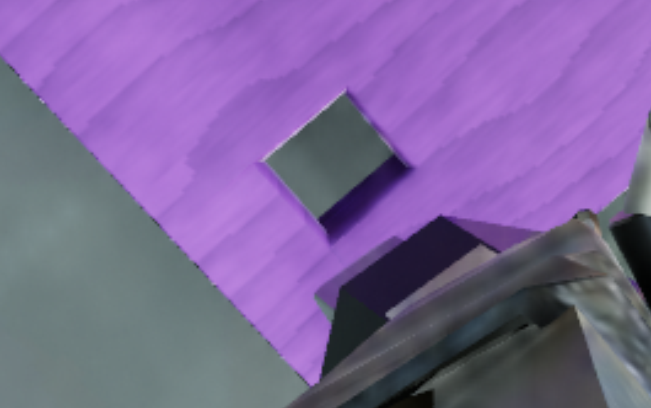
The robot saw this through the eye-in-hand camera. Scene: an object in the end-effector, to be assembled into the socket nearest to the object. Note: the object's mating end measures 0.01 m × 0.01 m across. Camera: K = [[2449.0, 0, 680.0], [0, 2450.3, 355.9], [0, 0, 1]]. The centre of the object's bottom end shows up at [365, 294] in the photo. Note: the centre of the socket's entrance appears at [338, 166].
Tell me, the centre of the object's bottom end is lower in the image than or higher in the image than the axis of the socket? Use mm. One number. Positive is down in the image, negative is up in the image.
+5
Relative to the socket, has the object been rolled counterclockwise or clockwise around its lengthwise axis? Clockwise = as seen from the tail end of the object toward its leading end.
Clockwise
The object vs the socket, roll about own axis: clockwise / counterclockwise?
Clockwise
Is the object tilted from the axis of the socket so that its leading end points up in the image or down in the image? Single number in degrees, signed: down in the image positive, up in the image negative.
+5
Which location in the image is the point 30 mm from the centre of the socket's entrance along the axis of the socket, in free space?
[420, 263]
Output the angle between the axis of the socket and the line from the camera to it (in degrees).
23°
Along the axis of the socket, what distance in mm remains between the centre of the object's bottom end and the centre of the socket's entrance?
24 mm
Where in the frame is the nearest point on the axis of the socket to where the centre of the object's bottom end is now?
[402, 242]
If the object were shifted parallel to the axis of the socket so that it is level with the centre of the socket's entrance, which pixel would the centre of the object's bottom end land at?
[304, 214]
